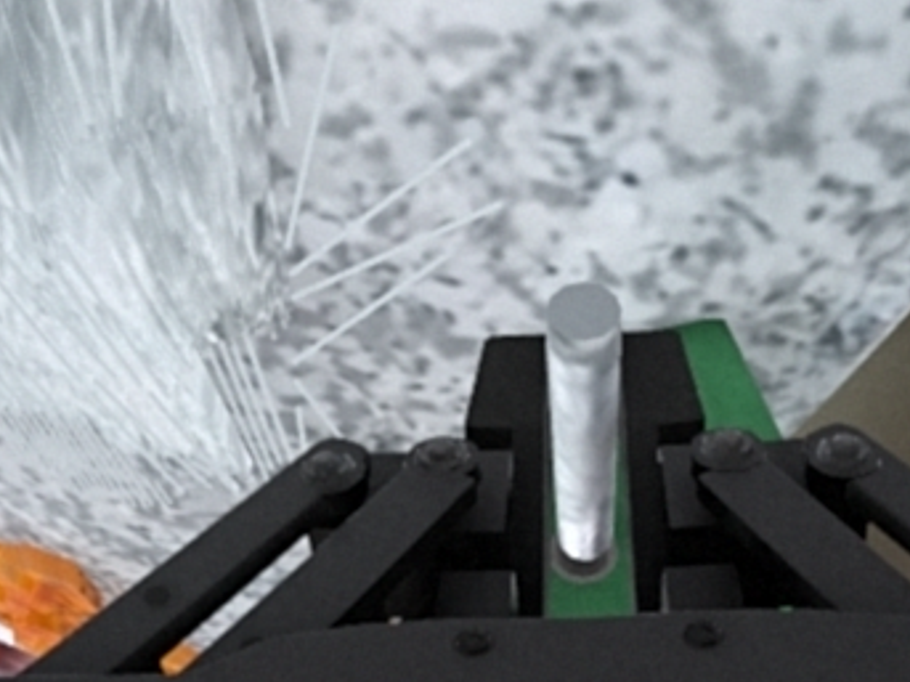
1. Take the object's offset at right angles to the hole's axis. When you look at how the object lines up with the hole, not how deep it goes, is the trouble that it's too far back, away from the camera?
No
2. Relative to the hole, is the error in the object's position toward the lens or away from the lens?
Toward the lens
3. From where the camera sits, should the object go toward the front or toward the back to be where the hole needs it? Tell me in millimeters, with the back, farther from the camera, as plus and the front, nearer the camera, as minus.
+2.1 mm
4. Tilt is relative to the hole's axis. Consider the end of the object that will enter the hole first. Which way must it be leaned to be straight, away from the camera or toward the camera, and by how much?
Toward the camera, 5°
